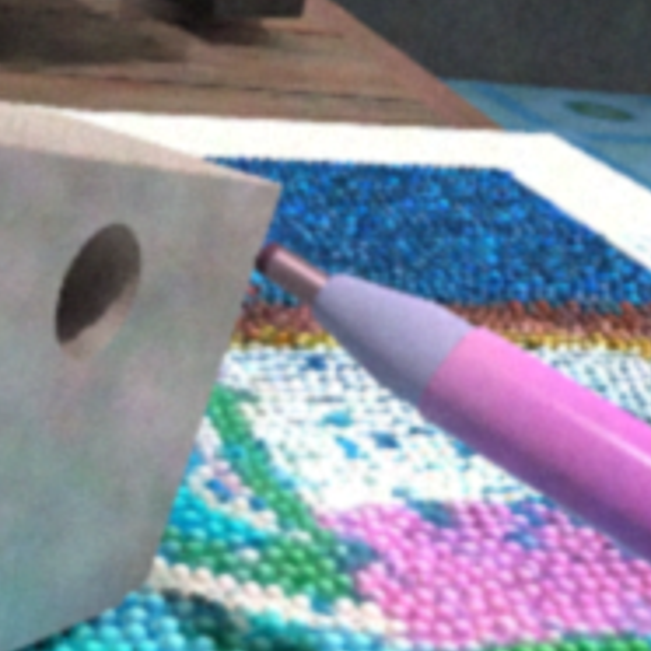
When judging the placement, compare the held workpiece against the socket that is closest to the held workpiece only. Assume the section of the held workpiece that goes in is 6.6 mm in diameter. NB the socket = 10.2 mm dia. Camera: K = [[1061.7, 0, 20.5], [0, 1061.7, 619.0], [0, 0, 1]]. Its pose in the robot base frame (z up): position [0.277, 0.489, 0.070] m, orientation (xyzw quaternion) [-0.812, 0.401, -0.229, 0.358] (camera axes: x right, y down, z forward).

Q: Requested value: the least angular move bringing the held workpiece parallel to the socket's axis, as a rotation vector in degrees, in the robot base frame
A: [-11, 1, 0]
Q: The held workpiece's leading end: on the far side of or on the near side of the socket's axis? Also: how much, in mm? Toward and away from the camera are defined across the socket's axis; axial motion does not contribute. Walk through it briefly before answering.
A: Leading end at [262, 255], socket at [99, 294]
Gap along the axis ≈ 7.1 mm
Pushed straight in, it lands at [185, 227]
Its miss has a component of 56.7 px to the far side
Scale that way ≈ 6.61 px/mm
Offset = 56.7 / 6.61 = 8.6 mm
Answer: Far side, 8.6 mm
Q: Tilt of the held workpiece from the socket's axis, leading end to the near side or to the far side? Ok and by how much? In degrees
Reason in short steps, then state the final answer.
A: If it were straight, the held workpiece would be seen about 65° from end-on
It's seen about 69° from end-on
Its back end leans 69 - 65 = 4° to the far side, so its leading end points to the near side
Answer: Near side, 4°
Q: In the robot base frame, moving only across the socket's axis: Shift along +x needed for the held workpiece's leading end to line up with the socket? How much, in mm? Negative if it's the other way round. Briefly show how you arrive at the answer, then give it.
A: Move toward the bottom of the picture ≈ 6.7 mm, along [-0.40, 0.04, -0.91]
Move to the far side ≈ -8.6 mm, along [0.91, -0.09, -0.40]
x: 6.7 × -0.4 + -8.6 × 0.91 = -10.5 mm
Answer: -10.5
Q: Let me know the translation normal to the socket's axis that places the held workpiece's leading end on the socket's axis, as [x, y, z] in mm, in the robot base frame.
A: [-10.5, 1.1, -2.7]
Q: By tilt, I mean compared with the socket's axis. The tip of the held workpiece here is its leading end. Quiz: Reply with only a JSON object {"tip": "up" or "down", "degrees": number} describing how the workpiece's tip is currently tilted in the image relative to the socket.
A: {"tip": "up", "degrees": 10}
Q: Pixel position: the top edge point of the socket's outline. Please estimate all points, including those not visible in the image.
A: [125, 225]
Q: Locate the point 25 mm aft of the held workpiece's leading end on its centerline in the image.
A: [556, 437]
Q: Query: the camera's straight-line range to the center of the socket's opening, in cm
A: 8.3 cm
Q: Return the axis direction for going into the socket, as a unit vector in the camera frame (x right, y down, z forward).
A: [-0.75, -0.47, 0.46]
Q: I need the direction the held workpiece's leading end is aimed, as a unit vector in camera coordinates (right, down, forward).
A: [-0.72, -0.61, 0.34]
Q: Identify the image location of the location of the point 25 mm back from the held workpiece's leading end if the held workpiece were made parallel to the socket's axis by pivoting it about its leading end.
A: [594, 376]
